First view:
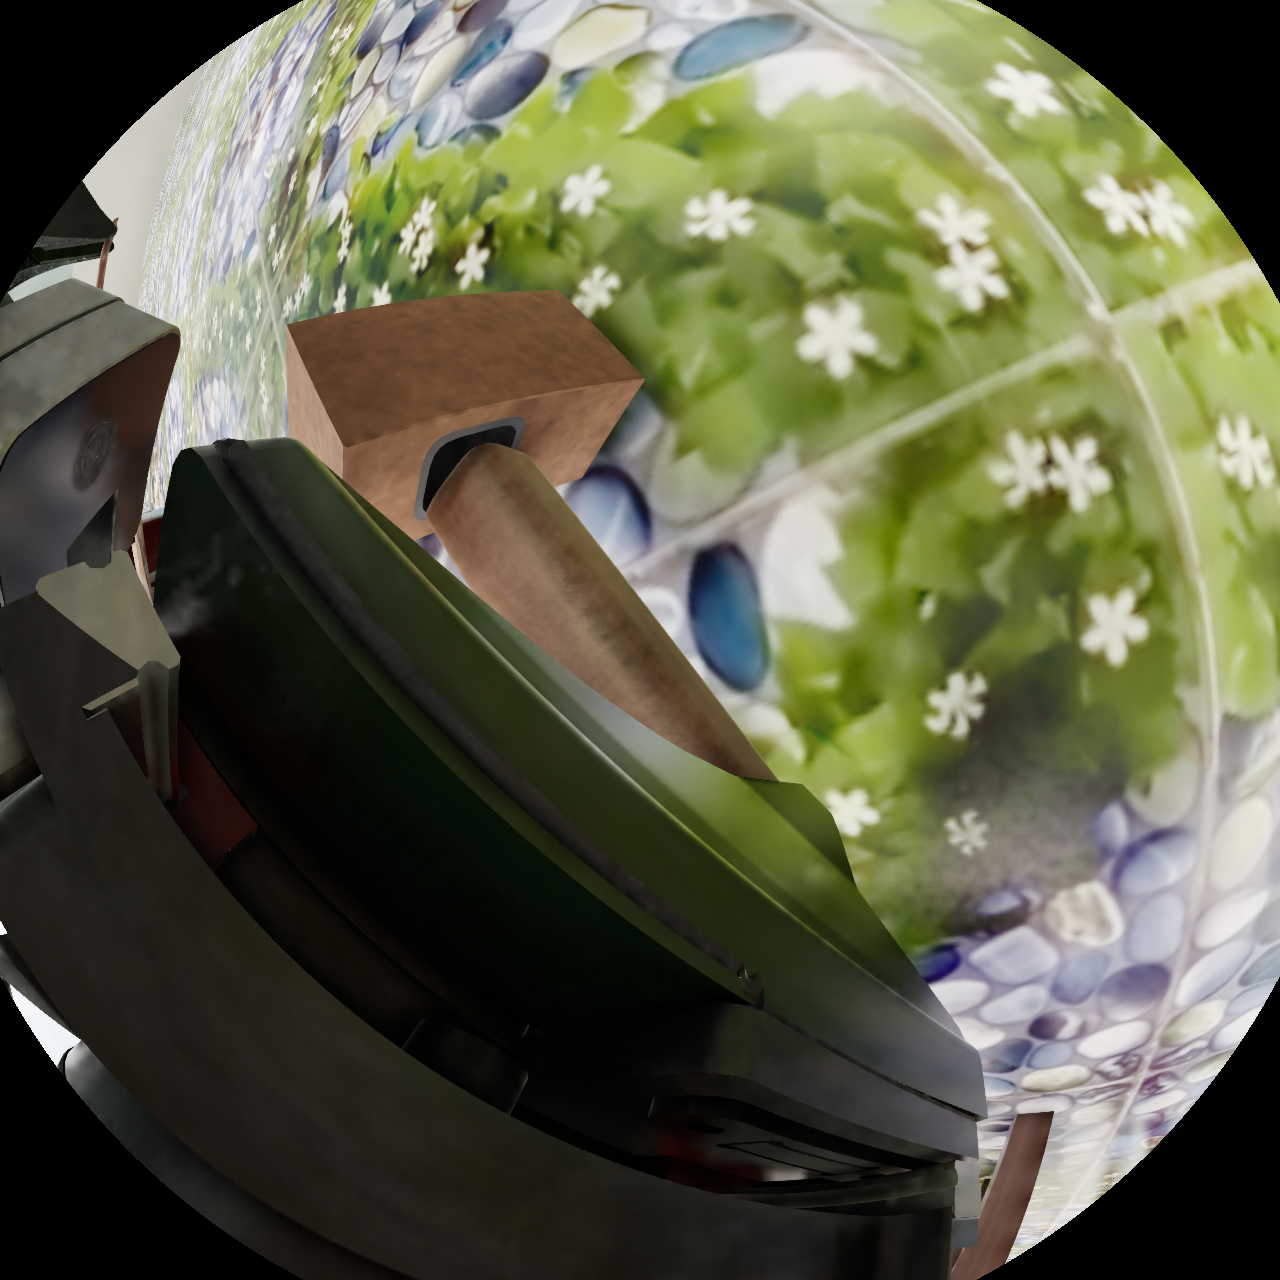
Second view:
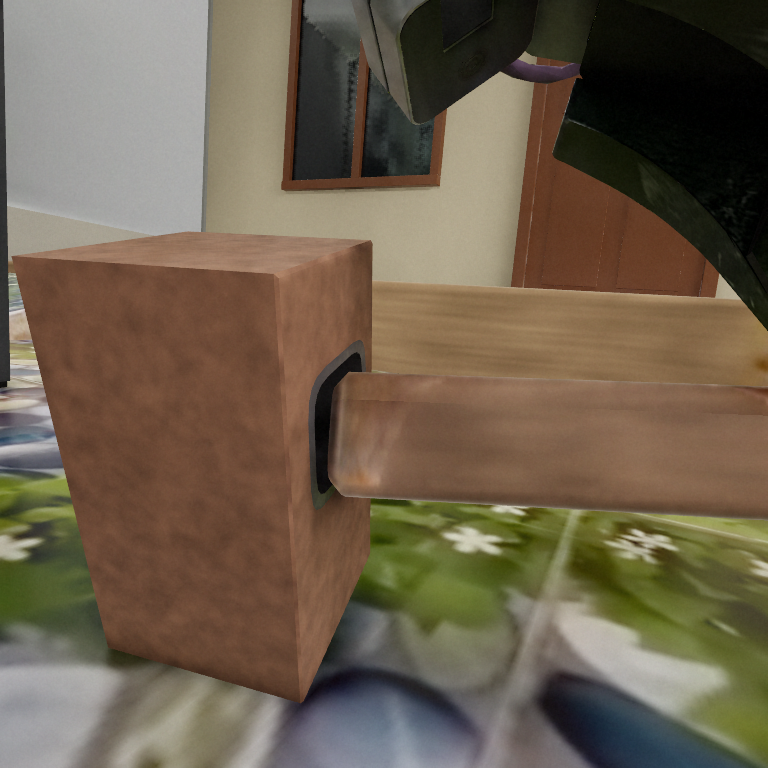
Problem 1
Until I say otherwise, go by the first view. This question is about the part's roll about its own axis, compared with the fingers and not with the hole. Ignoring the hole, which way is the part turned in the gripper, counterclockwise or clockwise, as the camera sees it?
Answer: It's turned clockwise in the gripper.
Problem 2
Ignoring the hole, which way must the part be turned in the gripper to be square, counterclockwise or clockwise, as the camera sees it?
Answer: It must be turned counterclockwise in the gripper.
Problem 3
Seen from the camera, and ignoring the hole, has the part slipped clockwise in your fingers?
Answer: Yes
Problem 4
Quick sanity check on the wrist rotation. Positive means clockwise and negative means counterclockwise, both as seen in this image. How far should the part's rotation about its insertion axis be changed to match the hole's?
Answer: -30.7°
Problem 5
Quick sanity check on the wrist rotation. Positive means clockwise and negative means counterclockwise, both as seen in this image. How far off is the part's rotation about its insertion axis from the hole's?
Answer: 30.7°
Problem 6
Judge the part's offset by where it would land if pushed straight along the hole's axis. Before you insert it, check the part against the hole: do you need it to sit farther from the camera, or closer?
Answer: Closer
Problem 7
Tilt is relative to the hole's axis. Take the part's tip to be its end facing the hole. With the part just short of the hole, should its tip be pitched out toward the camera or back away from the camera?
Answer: Out toward the camera
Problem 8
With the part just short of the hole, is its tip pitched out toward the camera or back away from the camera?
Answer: Back away from the camera
